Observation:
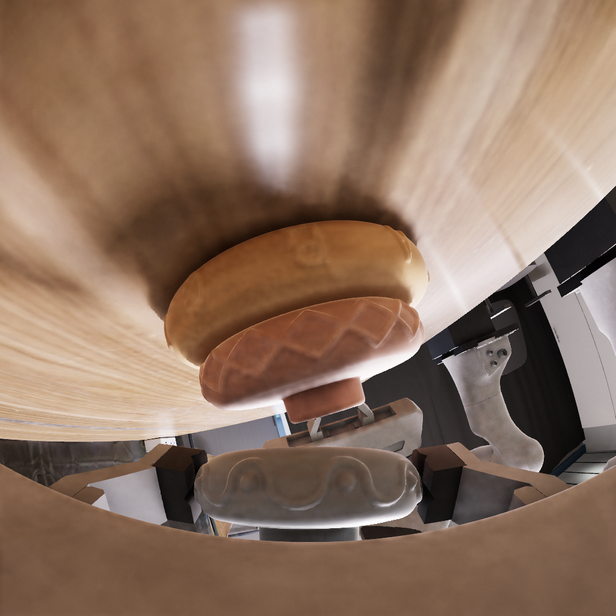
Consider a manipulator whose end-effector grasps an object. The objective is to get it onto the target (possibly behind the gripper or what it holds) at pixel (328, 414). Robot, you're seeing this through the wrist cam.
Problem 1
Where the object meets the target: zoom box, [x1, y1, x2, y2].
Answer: [130, 286, 460, 616]
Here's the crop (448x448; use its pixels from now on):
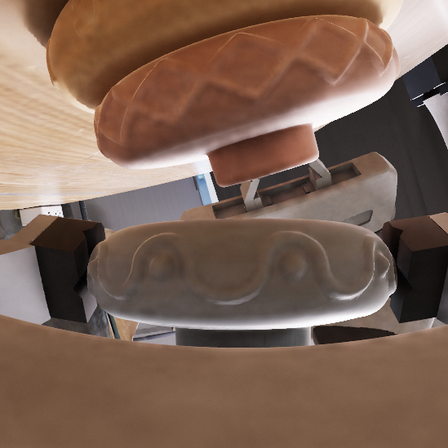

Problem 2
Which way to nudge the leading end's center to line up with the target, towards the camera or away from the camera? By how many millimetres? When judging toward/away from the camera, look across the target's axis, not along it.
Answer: Hard to tell from this view: probably between 2.0 mm away and 22.0 mm away. I'd look again from closer, or from another side.
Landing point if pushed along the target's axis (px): (225, 187)
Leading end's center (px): (242, 244)

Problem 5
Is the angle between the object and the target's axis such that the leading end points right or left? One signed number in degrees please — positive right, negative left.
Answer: +14
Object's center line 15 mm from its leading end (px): (242, 313)

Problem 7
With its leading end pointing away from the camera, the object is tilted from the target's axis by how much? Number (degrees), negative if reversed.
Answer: +20

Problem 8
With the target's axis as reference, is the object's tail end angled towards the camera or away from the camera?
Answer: Towards
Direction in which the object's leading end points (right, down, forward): [-0.01, -0.77, 0.64]
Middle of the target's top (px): (269, 174)
